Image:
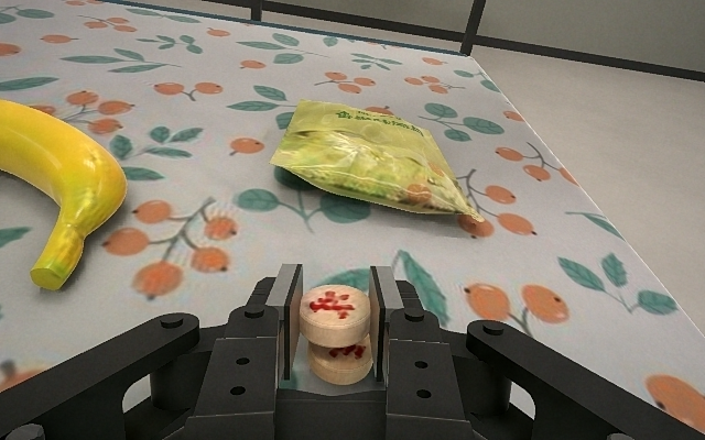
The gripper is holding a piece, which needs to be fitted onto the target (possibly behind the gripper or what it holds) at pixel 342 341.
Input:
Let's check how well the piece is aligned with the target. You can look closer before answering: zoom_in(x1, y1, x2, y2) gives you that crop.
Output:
zoom_in(210, 250, 370, 410)
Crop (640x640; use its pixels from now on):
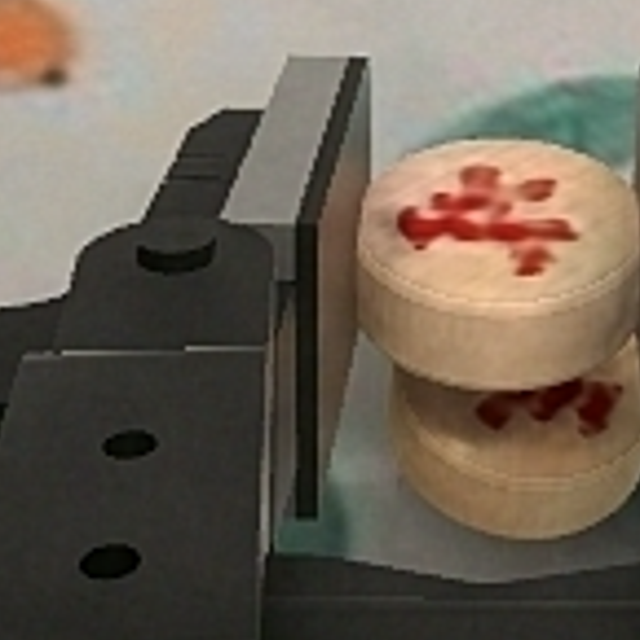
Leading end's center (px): [498, 304]
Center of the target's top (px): [530, 365]
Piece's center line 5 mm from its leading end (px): [500, 255]
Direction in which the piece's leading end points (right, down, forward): [-0.03, 0.91, 0.41]
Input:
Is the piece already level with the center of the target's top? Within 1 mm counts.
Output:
No
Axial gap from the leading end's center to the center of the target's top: 0.0119 m
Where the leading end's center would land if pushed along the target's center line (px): [481, 394]
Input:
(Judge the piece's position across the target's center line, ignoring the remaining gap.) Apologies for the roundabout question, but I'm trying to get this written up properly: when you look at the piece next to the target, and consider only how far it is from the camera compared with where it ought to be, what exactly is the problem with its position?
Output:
It's too close to the camera
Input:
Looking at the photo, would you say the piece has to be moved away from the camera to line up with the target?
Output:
Yes
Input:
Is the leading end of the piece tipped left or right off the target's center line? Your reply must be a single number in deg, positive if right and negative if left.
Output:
+8
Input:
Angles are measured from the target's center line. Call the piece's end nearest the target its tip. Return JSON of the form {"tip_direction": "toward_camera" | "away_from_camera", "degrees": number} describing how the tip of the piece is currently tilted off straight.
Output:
{"tip_direction": "toward_camera", "degrees": 10}
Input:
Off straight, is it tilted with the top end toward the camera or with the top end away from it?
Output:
Top away
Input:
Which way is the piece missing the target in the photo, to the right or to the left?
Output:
It's missing it to the left.
